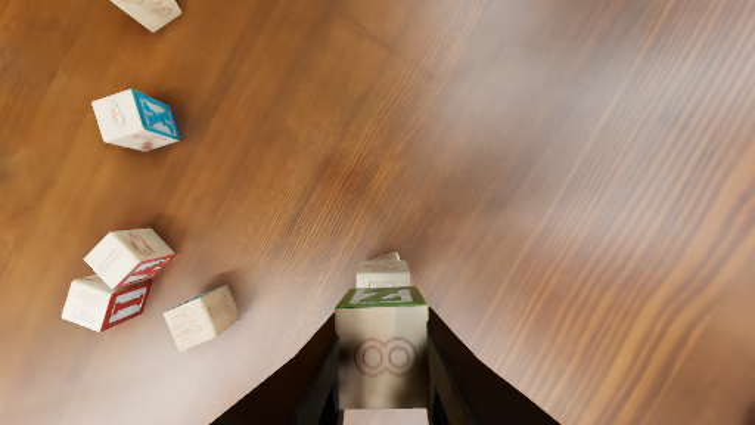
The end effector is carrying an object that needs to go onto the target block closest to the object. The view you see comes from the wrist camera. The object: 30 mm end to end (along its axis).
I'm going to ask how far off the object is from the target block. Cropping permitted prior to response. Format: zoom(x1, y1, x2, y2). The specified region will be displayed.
zoom(280, 250, 440, 410)
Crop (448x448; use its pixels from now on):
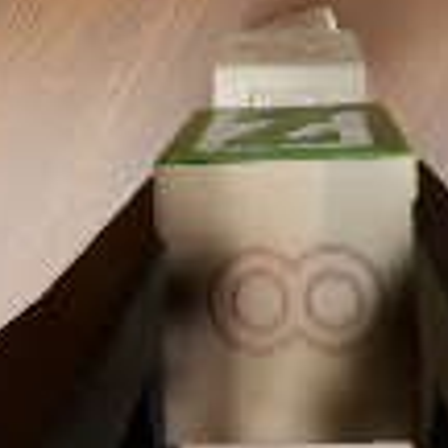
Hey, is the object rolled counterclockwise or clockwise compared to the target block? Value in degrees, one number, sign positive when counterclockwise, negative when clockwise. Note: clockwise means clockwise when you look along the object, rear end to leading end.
2
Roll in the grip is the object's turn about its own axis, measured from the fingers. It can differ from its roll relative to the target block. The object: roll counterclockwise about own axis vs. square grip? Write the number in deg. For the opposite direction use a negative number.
2
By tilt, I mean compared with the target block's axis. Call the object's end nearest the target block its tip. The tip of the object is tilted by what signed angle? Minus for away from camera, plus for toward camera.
-8°
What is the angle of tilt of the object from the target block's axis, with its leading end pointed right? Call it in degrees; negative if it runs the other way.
1
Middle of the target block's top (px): (291, 138)
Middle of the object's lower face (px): (293, 202)
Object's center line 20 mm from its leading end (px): (290, 258)
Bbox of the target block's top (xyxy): [211, 63, 371, 212]
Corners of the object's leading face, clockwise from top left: (195, 108), (384, 101), (396, 302), (201, 306)
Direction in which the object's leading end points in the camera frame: [0.05, 0.12, 0.99]
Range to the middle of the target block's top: 13.6 cm
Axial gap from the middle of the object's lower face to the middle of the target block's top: 25.6 mm
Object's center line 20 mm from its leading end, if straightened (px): (293, 281)
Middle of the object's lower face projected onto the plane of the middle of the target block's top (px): (293, 138)
